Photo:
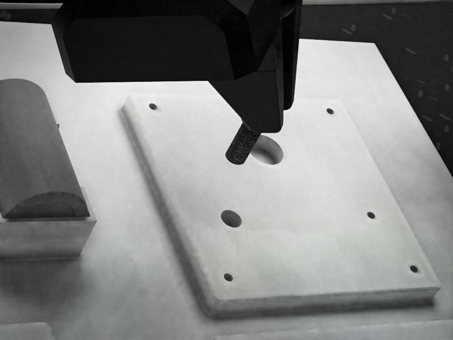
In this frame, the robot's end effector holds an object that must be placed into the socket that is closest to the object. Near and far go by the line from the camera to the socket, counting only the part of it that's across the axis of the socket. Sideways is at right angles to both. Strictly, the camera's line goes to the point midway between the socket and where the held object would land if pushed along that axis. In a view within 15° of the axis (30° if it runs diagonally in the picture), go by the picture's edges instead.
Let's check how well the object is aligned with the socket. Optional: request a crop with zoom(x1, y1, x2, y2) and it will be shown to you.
zoom(140, 130, 300, 290)
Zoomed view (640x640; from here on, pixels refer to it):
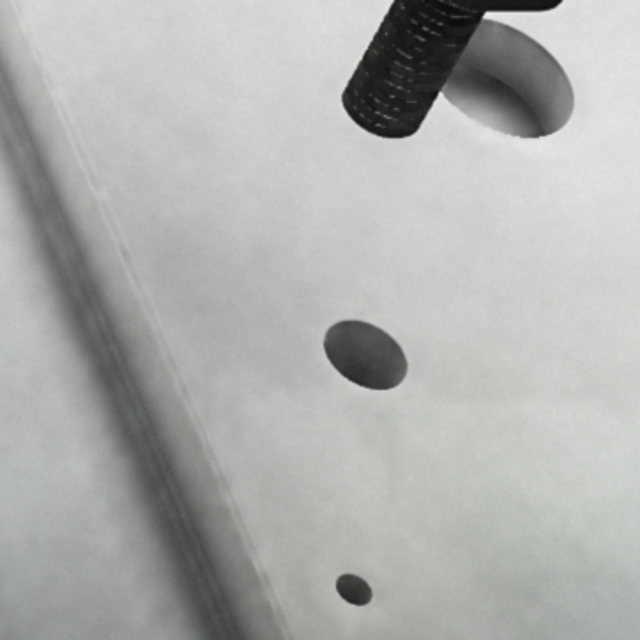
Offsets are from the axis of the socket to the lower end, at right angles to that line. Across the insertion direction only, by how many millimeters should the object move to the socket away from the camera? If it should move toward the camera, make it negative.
+4.2 mm
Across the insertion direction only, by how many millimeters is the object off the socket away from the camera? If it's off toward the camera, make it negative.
-4.2 mm
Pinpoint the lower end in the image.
(380, 110)
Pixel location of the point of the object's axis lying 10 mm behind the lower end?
(420, 39)
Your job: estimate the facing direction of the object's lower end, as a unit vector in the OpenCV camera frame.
[-0.38, 0.67, 0.64]
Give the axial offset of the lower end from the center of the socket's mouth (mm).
31.3 mm
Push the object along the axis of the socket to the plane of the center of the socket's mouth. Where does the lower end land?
(257, 322)
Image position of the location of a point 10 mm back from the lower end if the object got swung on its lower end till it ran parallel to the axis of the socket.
(421, 39)
